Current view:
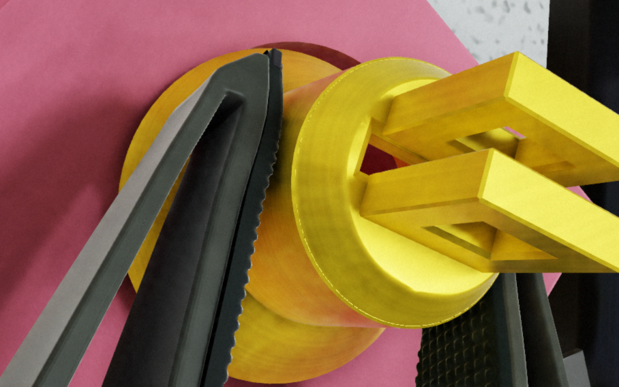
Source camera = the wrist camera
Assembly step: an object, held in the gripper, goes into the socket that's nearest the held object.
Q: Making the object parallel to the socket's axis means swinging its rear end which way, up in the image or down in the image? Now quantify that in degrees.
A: down, 8 deg
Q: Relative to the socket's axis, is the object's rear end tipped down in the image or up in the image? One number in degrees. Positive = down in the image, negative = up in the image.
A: -8
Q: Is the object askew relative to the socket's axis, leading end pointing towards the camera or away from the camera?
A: away
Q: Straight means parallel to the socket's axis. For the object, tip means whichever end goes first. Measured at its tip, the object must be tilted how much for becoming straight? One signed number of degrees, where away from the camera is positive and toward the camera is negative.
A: -2°
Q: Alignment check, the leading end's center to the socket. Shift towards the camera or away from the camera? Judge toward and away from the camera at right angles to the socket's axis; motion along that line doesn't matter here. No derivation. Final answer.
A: away
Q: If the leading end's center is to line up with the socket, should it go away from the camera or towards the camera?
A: away
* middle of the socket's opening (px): x=300, y=203
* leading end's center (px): x=285, y=211
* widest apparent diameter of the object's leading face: 335 px
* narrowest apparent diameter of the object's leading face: 302 px
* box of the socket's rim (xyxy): [143, 41, 428, 363]
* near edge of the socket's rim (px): x=143, y=180
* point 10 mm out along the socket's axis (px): x=330, y=206
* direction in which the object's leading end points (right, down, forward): [-0.48, 0.12, 0.87]
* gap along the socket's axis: 4.5 mm
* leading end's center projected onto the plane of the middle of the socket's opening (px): x=273, y=209
